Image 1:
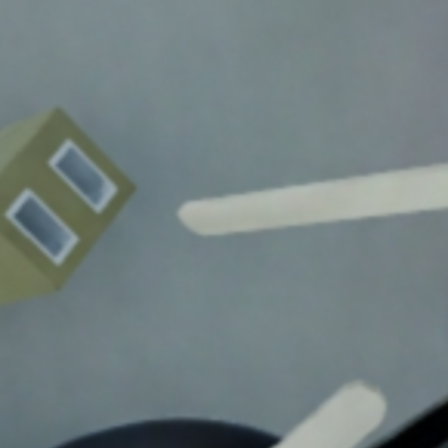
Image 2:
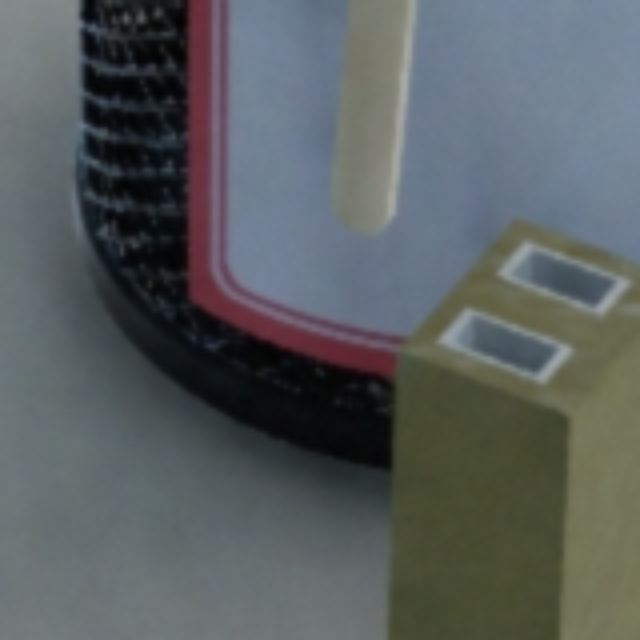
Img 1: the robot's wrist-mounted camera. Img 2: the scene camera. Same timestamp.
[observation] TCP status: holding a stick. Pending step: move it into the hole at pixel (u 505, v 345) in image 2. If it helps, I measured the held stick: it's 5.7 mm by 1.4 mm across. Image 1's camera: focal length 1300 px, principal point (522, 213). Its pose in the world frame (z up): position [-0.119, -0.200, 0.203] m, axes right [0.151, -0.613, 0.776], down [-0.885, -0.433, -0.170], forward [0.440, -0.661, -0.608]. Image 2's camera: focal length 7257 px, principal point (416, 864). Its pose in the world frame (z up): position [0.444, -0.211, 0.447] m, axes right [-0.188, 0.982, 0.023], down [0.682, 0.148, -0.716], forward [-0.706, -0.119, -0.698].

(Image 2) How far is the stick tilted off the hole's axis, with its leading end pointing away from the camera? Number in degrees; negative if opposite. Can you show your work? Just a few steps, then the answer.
If it were straight, the stick would be seen about 51° from end-on
It's seen about 57° from end-on
Its rear end leans 57 - 51 = 6° further from the camera, so its leading end points nearer to the camera
Answer: -6

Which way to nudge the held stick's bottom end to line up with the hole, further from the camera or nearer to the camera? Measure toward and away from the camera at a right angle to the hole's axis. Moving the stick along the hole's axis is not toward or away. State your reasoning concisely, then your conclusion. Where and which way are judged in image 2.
Image 2: leading end at (360, 230), hole at (505, 345)
Image 1: leading end at (186, 220), hole at (83, 176)
Let g be the gap along the axis, d the offset away from image 2's camera, and s the offset to the right in image 2
s ≈ -13.1 mm
In image 2 it looks 9.5 mm out along the axis: 0.76 g + 0.64 d + 0.01 s = 9.5
In image 1 it looks 11.7 mm out along the axis: 0.57 g - 0.45 d - 0.68 s = 11.7
Solving: g = 8.7 mm, d = 4.8 mm
Answer: Nearer

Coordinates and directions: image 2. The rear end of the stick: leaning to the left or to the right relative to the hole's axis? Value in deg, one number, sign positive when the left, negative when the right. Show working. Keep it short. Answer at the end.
Leading end at (360, 230)
10 mm back along its center line: (369, 132)
If it were straight, that would be at (362, 140)
The difference has a component of 7.2 px to the right
At about 11.55 px/mm, that's 7.2 / 11.55 = 0.6 mm
Its rear end leans asin(0.6 / 10) = 3° that way, so its leading end points to the left
Answer: -3
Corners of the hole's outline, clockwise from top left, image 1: (71, 145), (111, 186), (95, 206), (54, 165)
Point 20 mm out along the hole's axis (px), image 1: (164, 149)
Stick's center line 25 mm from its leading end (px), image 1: (285, 207)
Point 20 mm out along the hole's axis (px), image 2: (512, 166)
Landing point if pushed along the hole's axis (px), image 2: (358, 306)
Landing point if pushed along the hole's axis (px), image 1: (152, 229)

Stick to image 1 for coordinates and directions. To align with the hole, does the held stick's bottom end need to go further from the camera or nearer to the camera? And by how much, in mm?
Nearer, 8.8 mm

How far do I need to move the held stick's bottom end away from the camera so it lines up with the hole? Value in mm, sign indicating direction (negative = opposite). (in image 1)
-8.8
